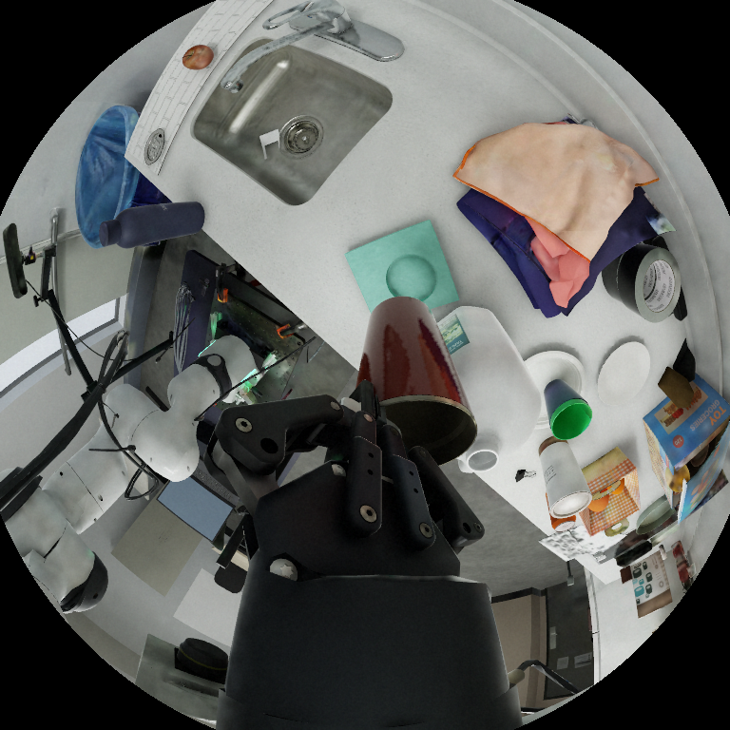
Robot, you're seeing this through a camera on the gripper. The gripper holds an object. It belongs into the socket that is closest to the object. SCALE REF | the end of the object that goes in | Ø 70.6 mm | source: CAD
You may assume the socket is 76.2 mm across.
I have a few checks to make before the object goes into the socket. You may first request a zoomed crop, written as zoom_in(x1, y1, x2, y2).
zoom_in(280, 160, 560, 440)
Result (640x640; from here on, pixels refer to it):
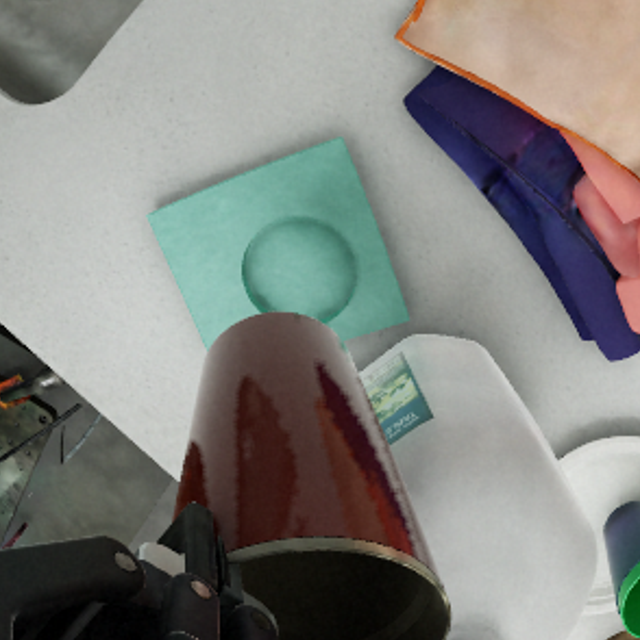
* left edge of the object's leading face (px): (201,377)
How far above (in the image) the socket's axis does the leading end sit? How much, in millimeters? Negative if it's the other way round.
-21.4
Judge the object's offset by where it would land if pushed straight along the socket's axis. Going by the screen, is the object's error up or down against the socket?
The error is down on the screen.
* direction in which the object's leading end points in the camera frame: [0.05, -0.66, 0.75]
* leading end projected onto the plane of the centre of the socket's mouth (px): (302,304)
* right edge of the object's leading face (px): (351,376)
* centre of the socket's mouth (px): (299,273)
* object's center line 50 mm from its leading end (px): (285,446)
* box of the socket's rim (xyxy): [242, 216, 357, 328]
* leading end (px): (277,376)
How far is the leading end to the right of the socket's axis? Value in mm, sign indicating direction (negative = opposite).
3.5
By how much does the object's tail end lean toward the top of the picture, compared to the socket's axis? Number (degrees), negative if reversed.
-12
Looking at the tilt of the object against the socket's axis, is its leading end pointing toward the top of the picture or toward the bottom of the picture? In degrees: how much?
up, 12 degrees
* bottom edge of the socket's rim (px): (295,328)
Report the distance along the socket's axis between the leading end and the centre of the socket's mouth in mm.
Hard to tell when looking along the axis: probably 109 to 152 mm. A look from the side would settle it.
